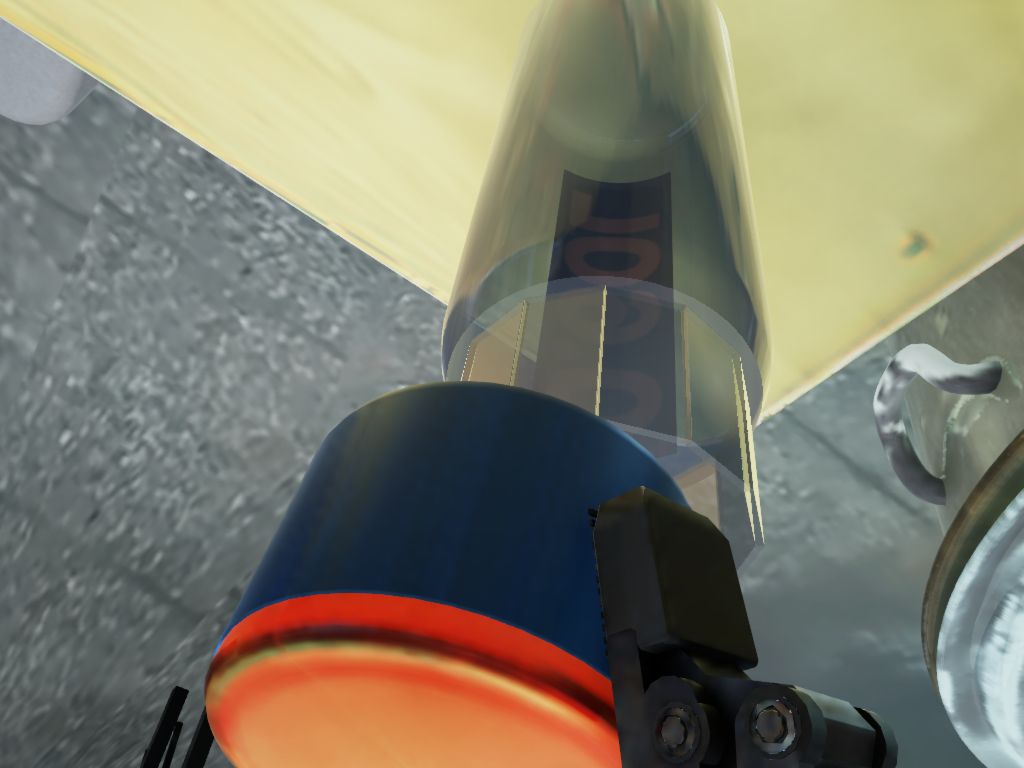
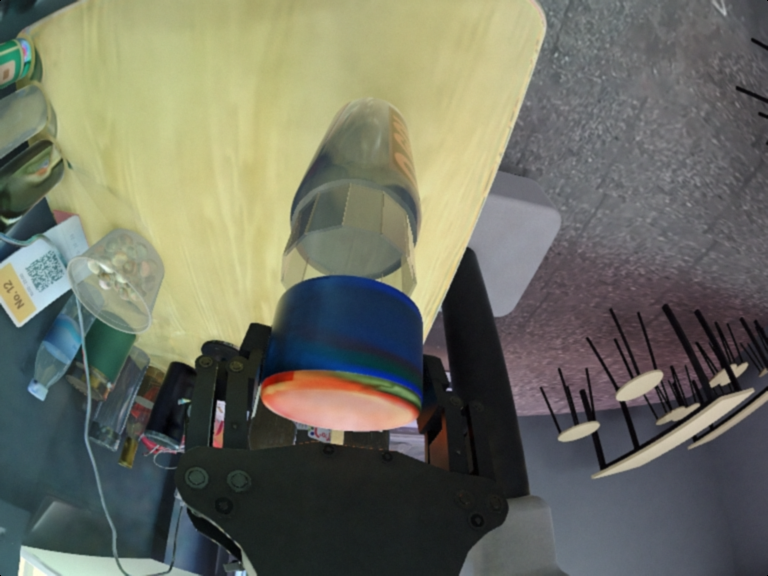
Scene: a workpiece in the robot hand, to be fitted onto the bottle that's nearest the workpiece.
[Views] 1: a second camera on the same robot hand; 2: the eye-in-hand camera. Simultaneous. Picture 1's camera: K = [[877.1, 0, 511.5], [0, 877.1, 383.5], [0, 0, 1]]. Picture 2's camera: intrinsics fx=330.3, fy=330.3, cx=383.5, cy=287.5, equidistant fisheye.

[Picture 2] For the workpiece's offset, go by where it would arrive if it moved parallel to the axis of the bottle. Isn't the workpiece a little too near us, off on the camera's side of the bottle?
No
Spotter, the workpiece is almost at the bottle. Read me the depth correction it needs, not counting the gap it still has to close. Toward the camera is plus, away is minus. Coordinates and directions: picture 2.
+16 mm
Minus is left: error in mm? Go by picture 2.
2 mm
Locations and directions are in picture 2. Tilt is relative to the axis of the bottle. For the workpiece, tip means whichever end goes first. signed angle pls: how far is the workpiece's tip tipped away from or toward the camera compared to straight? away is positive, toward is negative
-7.2°
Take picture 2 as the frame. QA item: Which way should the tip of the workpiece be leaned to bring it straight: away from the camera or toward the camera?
The tip should be leaned 7.2° away from the camera.
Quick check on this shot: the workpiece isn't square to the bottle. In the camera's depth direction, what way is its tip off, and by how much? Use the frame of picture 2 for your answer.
Toward the camera, 7.2°
